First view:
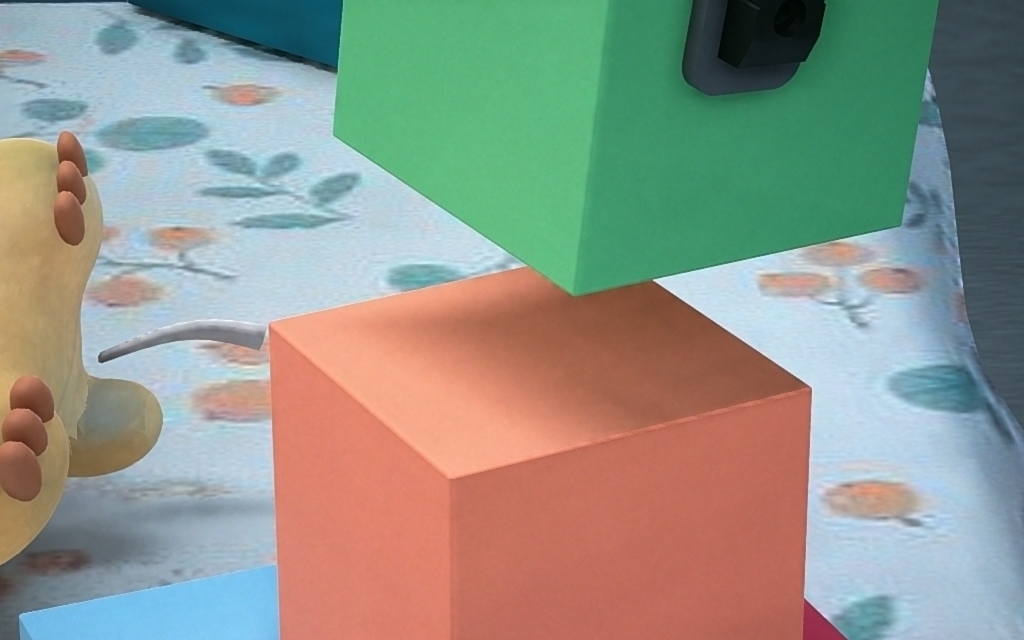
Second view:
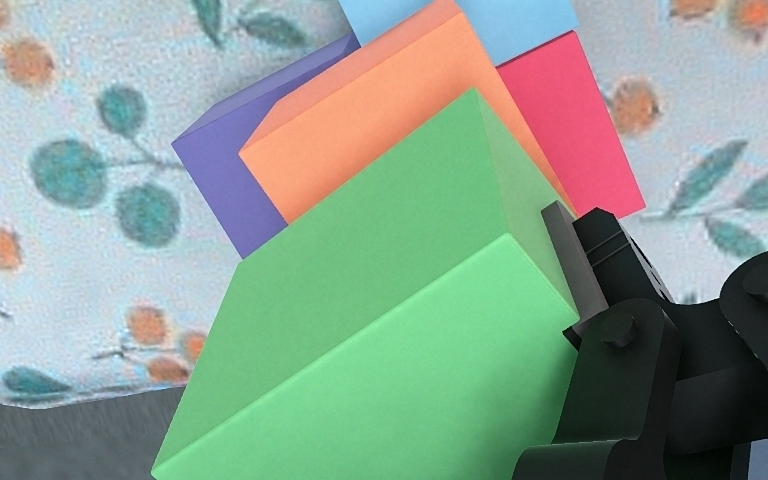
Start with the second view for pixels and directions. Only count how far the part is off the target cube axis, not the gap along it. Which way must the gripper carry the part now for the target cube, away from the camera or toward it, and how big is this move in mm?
Toward the camera, 14 mm.
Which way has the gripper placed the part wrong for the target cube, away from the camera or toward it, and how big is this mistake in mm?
Away from the camera, 14 mm.
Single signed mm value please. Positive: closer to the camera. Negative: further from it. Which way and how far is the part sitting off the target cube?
-14
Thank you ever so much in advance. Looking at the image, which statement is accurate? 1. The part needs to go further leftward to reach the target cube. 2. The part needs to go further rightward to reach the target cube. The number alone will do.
1
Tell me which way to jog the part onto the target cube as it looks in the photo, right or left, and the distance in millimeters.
Left, 5 millimeters
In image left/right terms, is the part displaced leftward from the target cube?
No
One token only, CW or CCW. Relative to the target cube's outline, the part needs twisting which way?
CW
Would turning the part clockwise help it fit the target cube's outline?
Yes.
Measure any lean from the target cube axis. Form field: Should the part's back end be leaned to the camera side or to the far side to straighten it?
The back end should be leaned 6° to the camera side.
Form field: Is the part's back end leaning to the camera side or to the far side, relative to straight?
The back end leans 6° to the far side.
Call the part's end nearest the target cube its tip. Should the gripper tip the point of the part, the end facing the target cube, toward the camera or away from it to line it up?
Away from it
